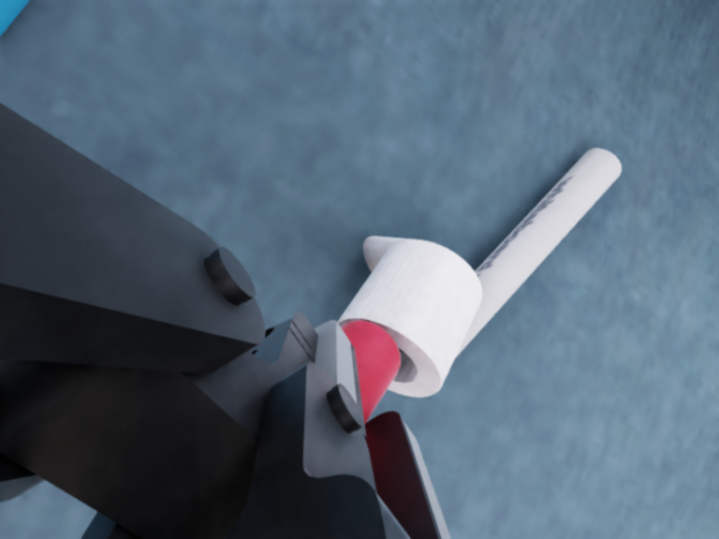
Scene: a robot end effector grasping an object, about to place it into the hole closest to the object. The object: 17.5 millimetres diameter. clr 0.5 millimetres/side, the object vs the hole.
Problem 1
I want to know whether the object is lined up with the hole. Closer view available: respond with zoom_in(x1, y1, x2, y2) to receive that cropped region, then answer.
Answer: zoom_in(310, 250, 460, 400)
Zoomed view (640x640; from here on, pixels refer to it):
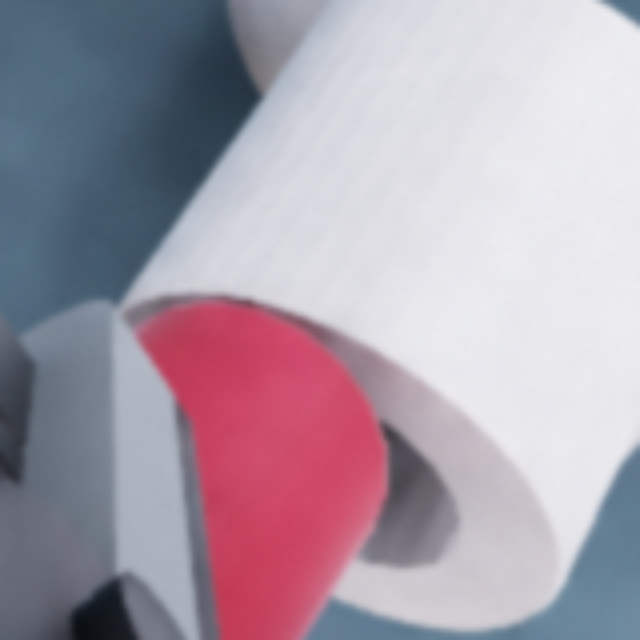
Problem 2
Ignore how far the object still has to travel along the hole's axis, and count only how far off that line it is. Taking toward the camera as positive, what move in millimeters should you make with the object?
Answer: -6.0 mm
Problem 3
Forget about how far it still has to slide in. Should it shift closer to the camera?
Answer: No
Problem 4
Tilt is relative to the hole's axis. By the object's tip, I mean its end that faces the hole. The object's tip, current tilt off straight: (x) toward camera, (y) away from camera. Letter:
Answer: y
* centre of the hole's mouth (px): (320, 470)
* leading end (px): (253, 425)
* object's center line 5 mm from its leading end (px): (215, 474)
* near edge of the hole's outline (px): (361, 405)
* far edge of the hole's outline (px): (284, 526)
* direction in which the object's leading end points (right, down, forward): [0.44, -0.40, 0.80]
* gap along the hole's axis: 3.0 mm
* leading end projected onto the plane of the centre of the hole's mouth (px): (277, 387)
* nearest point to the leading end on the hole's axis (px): (298, 508)
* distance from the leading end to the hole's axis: 7.6 mm
